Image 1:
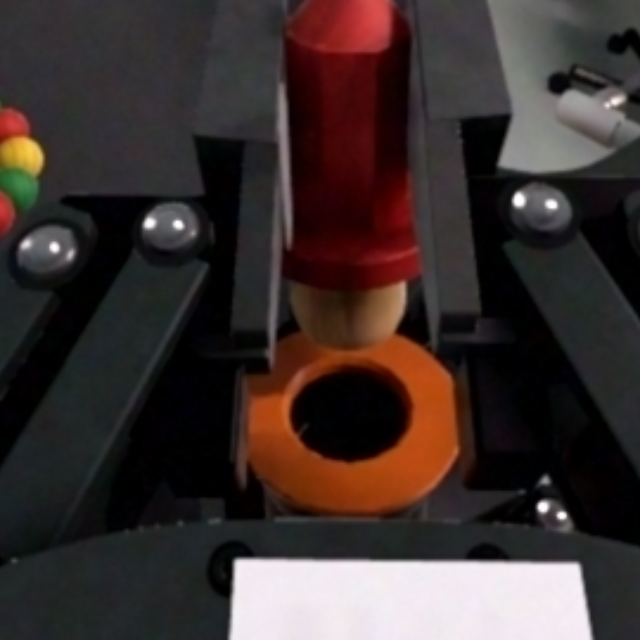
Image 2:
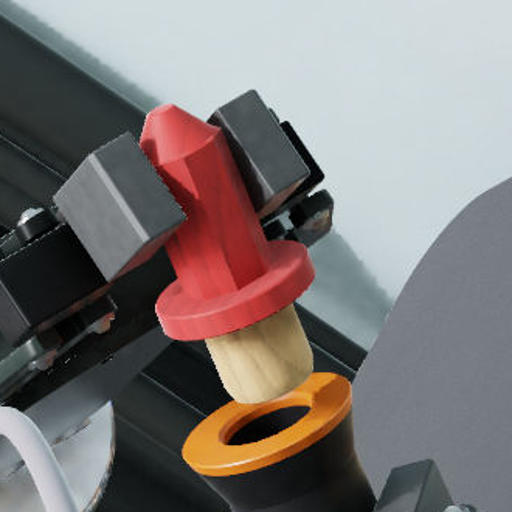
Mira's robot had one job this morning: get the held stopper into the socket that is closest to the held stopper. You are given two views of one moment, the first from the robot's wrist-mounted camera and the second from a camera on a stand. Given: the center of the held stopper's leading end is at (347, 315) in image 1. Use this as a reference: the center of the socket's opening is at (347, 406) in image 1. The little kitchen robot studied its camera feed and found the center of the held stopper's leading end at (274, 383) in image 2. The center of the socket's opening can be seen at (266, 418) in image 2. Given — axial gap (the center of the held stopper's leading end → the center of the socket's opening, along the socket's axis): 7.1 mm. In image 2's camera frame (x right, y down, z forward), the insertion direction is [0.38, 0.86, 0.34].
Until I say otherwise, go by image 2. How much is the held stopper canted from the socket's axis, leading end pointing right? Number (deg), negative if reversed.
-1
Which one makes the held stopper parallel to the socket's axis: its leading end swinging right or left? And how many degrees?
right, 1°
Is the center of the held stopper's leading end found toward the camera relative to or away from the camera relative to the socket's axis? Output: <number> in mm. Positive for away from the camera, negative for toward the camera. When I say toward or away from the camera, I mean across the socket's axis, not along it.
-7
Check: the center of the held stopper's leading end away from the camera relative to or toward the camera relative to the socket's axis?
toward
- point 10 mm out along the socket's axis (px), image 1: (348, 344)
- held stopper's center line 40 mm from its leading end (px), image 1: (348, 20)
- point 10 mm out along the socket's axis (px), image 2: (240, 361)
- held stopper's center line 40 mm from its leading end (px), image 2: (174, 143)
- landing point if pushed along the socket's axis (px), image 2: (292, 424)
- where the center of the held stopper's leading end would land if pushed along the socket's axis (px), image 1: (346, 357)
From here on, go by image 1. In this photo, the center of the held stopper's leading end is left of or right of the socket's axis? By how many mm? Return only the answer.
0 mm
